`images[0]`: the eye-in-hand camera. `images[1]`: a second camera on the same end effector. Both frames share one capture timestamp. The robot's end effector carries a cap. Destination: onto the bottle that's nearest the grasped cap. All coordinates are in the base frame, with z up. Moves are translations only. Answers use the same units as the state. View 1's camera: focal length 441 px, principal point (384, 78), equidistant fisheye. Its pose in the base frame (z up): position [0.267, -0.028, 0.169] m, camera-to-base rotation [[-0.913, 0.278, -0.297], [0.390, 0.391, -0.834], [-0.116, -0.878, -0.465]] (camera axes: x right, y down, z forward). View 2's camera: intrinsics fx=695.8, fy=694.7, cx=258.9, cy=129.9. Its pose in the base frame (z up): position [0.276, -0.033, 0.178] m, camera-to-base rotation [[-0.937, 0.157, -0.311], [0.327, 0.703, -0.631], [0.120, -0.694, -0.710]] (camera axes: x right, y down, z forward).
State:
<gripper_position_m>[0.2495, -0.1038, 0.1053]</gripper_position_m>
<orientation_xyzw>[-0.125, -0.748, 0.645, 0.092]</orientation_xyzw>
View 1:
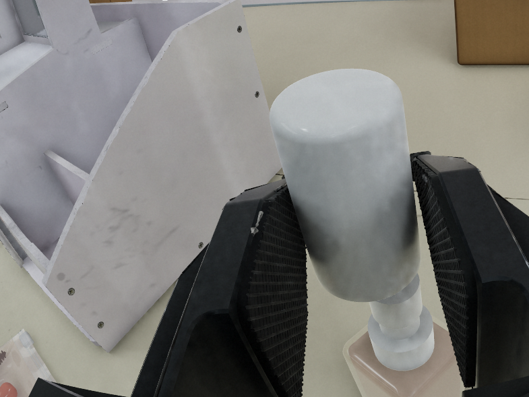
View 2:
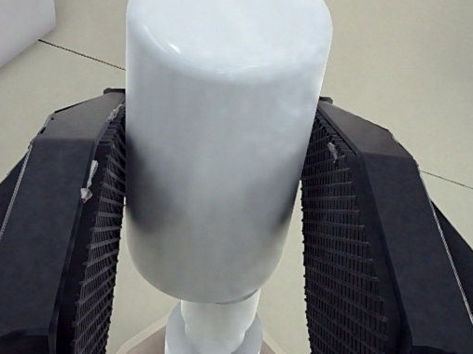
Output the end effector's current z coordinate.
0.1053

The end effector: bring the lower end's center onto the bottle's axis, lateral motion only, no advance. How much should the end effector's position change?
[-0.0060, -0.0047, 0.0000]

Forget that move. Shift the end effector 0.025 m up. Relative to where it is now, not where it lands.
[0.0000, 0.0000, 0.0250]
